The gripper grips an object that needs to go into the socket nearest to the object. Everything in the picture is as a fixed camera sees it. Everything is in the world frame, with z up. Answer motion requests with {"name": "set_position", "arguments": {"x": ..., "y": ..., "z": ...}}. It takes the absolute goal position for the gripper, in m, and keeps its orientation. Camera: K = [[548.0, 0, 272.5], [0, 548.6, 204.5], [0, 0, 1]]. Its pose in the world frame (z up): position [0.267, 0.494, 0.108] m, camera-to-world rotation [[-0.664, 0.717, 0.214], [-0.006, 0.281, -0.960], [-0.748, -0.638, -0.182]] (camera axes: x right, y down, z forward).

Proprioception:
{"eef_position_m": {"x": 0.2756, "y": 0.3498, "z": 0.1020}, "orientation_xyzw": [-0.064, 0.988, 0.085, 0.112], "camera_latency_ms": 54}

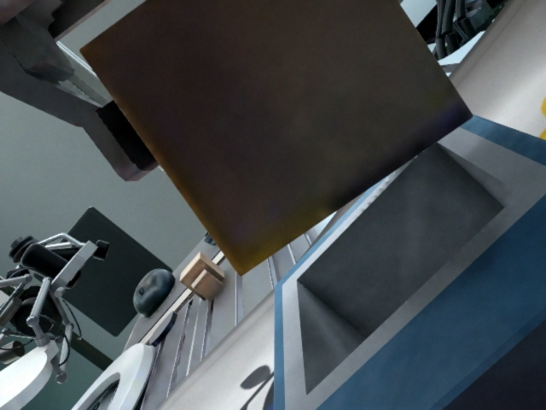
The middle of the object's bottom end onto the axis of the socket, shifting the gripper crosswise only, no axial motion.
{"name": "set_position", "arguments": {"x": 0.2789, "y": 0.3582, "z": 0.1020}}
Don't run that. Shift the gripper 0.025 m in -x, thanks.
{"name": "set_position", "arguments": {"x": 0.2506, "y": 0.3498, "z": 0.1020}}
